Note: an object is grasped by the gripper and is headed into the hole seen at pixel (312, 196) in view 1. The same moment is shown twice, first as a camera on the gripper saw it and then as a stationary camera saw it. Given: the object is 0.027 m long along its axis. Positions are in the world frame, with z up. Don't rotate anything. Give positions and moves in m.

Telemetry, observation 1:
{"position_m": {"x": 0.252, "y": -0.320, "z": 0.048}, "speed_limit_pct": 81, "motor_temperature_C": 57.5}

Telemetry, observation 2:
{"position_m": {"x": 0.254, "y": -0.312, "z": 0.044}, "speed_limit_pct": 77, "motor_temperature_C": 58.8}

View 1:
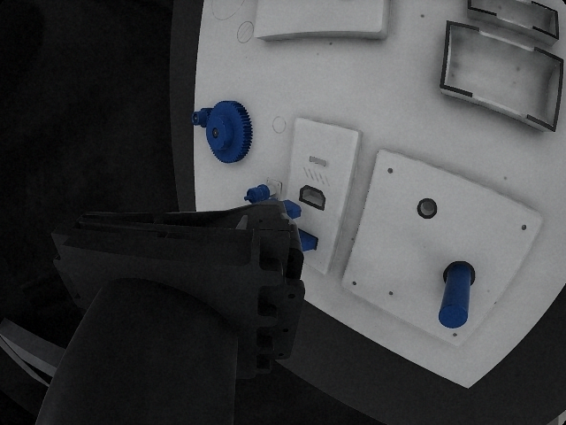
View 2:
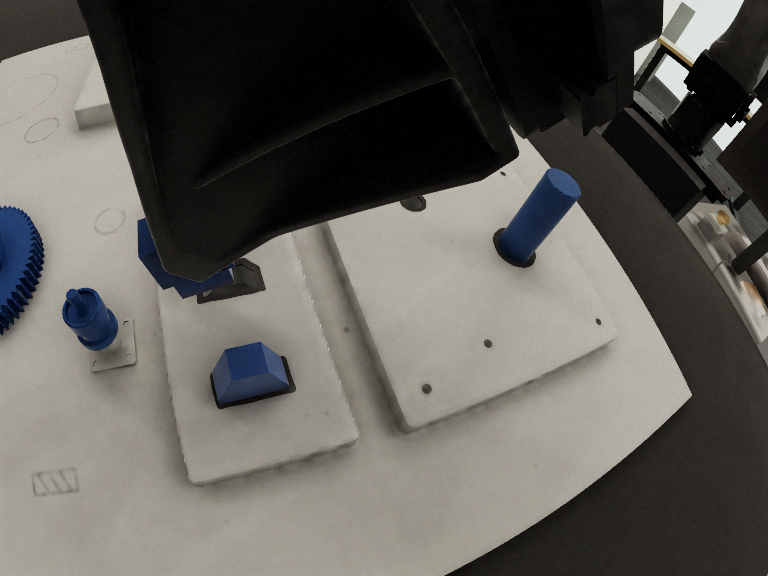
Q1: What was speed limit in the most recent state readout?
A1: 77%
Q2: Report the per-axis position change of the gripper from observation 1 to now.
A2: {"x": 0.002, "y": 0.008, "z": -0.004}
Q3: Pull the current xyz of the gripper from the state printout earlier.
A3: {"x": 0.254, "y": -0.312, "z": 0.044}
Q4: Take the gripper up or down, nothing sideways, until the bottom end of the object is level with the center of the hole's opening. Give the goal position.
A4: {"x": 0.254, "y": -0.312, "z": 0.031}
